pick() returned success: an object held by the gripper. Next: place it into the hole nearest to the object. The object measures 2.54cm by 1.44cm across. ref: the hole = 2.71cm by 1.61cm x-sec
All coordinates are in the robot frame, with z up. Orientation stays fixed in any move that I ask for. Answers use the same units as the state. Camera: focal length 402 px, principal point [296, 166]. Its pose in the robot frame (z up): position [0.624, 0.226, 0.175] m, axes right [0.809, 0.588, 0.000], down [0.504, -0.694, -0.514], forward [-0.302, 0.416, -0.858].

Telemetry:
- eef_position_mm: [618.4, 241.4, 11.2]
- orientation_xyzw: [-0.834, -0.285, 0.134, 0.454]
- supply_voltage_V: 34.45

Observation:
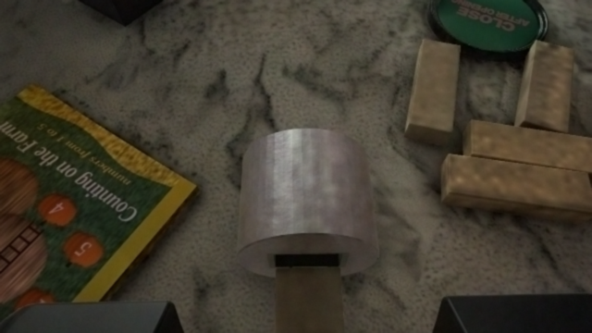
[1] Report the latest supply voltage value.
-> 34.45 V
